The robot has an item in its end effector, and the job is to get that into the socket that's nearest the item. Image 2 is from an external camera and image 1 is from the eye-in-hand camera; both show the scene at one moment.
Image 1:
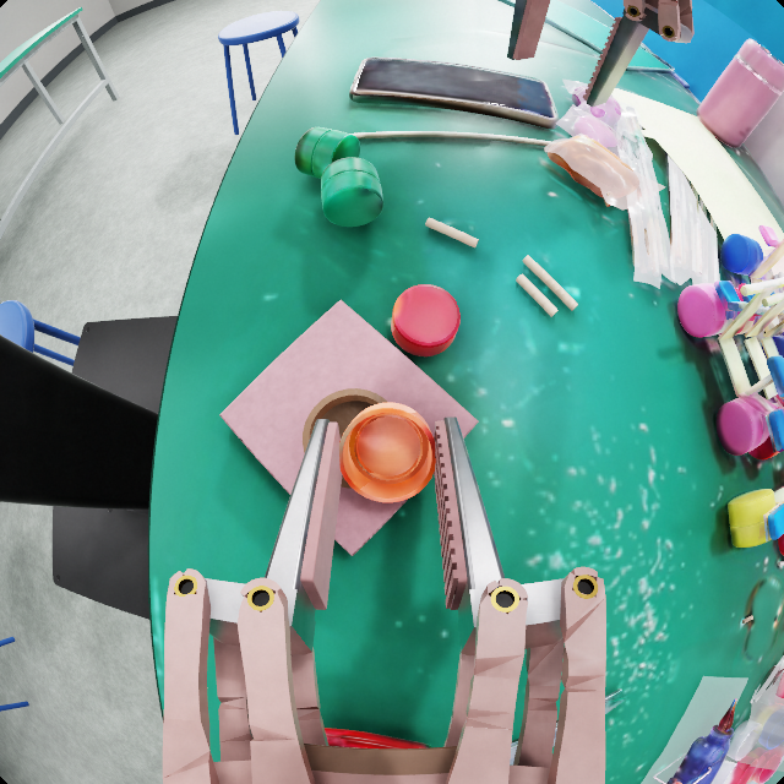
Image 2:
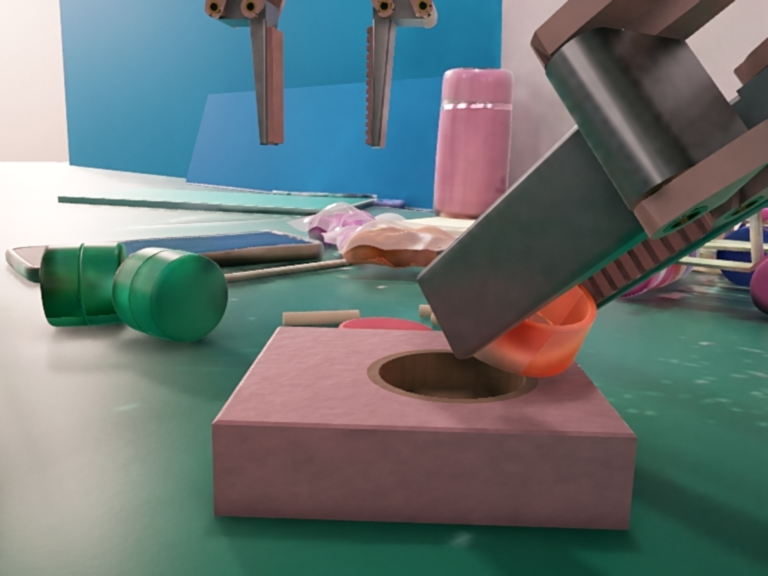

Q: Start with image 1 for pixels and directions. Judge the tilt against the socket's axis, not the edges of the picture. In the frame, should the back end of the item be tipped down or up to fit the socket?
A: up
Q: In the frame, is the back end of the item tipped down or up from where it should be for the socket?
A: down
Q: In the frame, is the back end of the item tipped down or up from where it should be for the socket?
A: down
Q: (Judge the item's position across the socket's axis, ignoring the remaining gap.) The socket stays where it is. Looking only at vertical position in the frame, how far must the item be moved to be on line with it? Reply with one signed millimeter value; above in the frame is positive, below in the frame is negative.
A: +4 mm
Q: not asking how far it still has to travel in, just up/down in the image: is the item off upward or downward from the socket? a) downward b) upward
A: a
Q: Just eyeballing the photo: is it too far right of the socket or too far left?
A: It's too far right.
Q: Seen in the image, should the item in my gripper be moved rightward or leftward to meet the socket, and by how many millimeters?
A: Leftward, 14 mm
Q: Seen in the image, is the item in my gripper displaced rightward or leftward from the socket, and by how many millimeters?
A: Rightward, 14 mm
